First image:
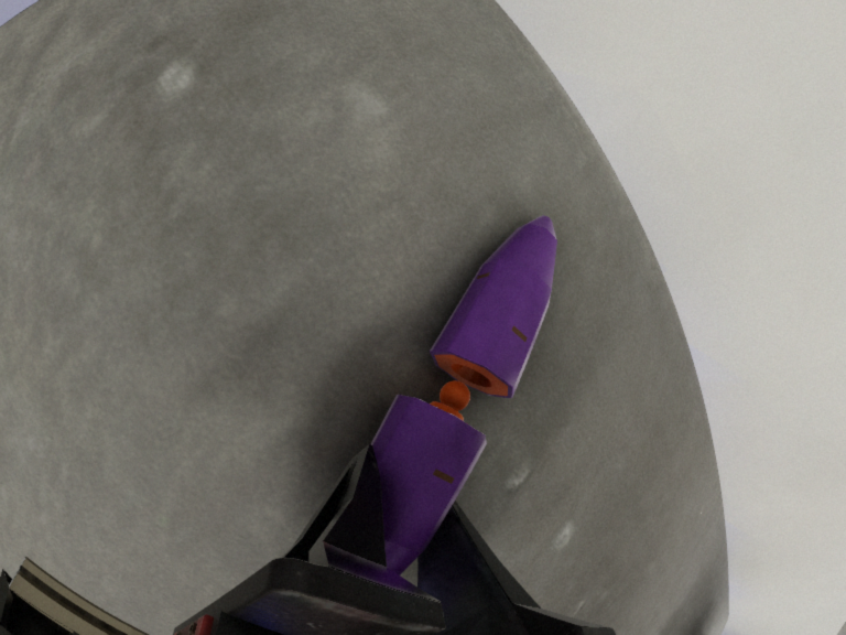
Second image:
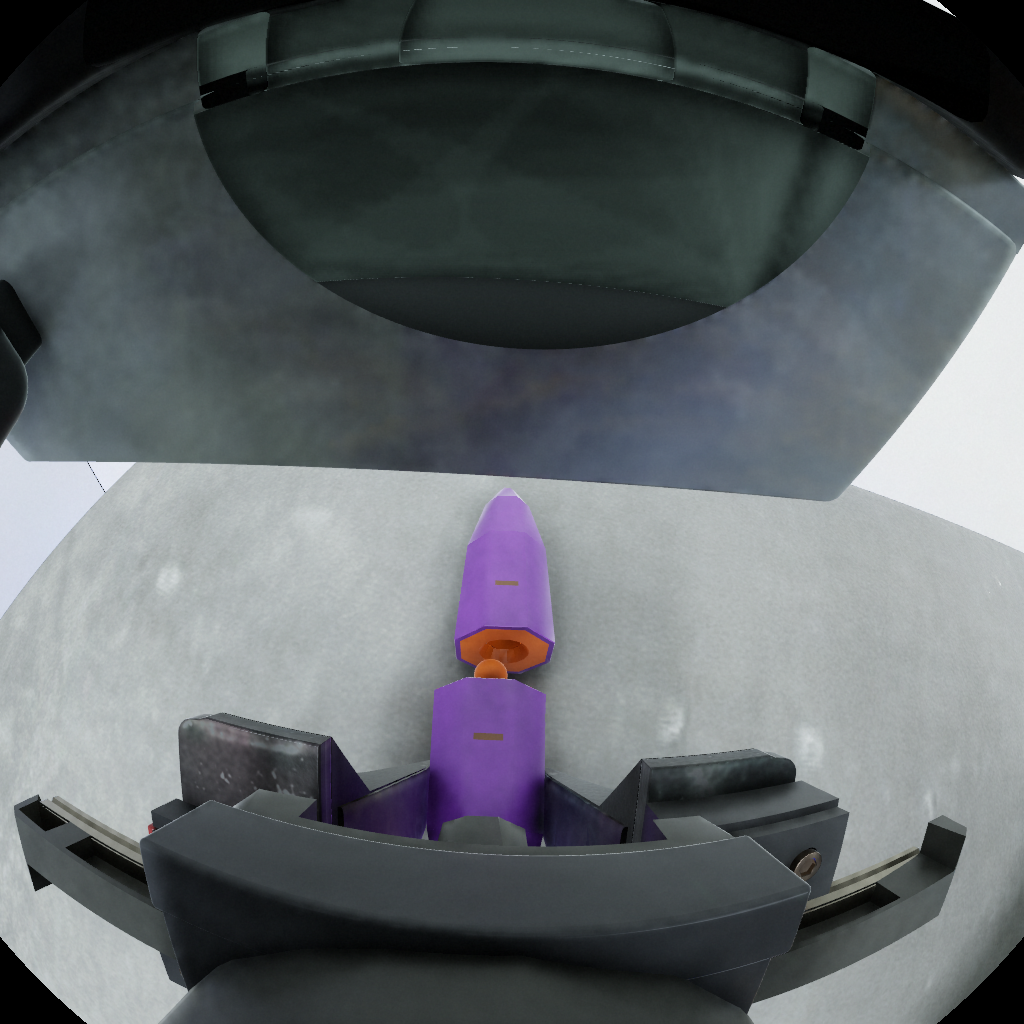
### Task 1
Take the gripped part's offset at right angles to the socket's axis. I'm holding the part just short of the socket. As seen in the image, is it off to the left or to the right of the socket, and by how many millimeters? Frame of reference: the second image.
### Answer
To the left, 4 mm
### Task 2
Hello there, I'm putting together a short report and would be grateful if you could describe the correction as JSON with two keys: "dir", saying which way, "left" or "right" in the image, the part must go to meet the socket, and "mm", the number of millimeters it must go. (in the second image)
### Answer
{"dir": "right", "mm": 4}
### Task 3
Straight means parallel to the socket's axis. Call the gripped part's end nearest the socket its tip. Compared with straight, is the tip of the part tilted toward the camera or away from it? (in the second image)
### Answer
The tip is tilted 2° away from the camera.
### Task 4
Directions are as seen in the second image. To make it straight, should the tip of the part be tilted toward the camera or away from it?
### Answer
The tip should be tilted 2° toward the camera.
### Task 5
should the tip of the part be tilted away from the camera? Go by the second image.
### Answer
no
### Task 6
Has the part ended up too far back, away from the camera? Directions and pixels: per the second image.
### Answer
No
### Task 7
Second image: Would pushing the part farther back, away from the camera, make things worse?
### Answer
No
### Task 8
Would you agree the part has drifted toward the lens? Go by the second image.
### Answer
Yes
